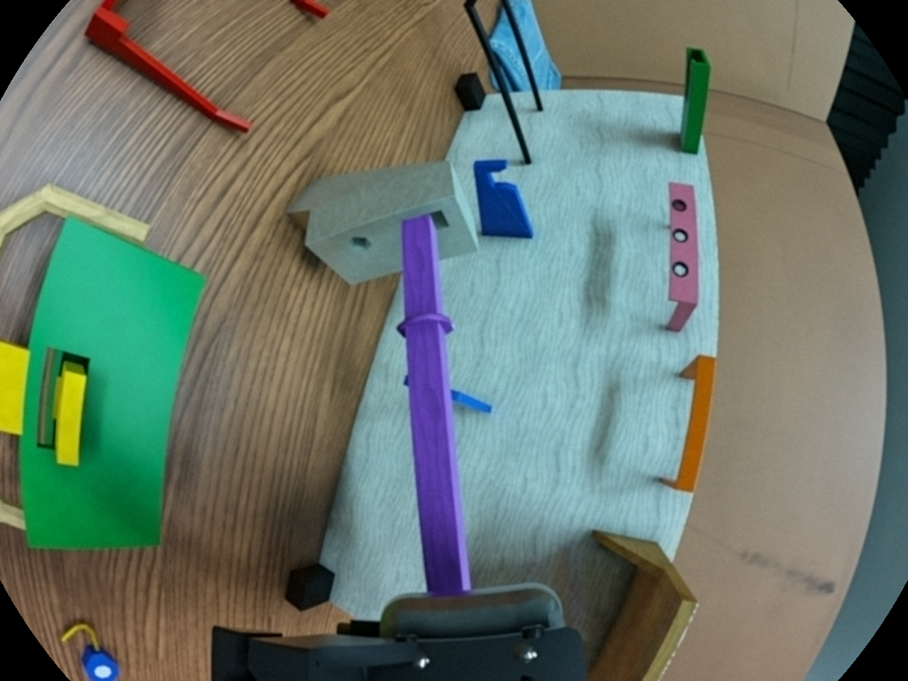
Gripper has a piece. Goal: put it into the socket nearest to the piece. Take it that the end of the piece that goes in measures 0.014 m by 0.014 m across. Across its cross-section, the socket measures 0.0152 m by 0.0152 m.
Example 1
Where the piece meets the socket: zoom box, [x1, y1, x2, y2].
[330, 150, 540, 360]
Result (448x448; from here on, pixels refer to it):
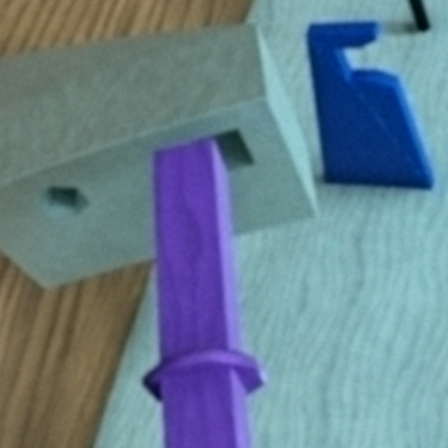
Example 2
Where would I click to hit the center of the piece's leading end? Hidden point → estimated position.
[190, 161]
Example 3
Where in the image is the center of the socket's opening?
[218, 154]
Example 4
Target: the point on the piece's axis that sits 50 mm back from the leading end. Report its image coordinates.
[202, 358]
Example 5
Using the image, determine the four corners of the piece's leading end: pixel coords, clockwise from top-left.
[152, 150], [212, 136], [226, 173], [170, 184]
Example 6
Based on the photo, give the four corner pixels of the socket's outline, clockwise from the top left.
[179, 144], [238, 127], [256, 164], [200, 179]
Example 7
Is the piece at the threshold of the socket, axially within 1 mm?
No
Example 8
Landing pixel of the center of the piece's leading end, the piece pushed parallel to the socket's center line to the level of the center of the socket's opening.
[188, 128]
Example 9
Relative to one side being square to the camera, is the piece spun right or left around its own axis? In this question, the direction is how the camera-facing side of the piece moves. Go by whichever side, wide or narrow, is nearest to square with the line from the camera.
Left
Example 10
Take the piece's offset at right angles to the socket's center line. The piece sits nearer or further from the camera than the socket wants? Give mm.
Nearer, 10.5 mm.
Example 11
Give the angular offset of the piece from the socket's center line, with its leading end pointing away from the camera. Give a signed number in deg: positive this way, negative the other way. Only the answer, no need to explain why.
-1
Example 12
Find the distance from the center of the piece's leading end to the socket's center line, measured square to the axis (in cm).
1.25 cm
